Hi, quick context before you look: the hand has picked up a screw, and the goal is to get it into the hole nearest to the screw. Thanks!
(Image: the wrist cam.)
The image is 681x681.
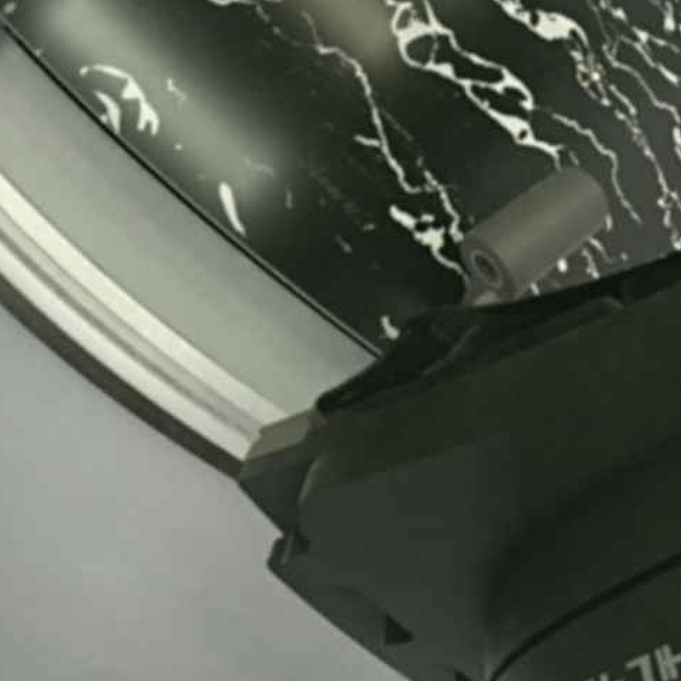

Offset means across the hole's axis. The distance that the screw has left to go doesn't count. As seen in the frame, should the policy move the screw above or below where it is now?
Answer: Above
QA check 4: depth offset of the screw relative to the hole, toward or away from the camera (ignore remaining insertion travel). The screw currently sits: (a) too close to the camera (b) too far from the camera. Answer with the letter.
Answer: a
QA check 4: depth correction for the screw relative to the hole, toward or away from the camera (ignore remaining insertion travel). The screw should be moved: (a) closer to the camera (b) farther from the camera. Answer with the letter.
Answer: b
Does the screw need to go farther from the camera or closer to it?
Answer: Farther from the camera, by 2.1 mm.
